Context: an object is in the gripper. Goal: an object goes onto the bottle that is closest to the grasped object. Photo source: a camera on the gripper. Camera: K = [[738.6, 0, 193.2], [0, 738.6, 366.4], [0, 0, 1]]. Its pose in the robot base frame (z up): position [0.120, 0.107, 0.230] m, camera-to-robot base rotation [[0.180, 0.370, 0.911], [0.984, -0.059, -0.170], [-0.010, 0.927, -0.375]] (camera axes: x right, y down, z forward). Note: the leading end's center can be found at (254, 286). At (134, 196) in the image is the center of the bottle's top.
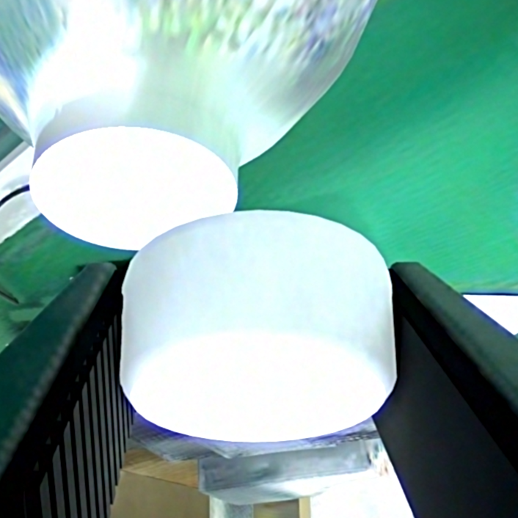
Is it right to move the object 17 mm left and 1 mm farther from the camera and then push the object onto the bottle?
Yes. It's already straight, so go ahead.

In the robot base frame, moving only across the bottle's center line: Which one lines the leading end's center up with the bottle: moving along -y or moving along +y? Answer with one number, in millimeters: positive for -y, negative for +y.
17

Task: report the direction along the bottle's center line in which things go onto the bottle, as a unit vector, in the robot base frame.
[0.00, 0.00, -1.00]

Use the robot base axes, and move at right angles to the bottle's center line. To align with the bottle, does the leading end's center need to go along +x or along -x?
-x

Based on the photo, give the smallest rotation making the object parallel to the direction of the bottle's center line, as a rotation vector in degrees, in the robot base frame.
[0, 2, 0]

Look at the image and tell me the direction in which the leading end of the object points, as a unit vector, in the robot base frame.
[0.03, 0.01, -1.00]
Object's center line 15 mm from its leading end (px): (256, 387)
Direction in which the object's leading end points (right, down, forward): [0.02, -0.92, 0.40]
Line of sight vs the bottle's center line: 55 deg
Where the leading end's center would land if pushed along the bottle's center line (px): (252, 192)
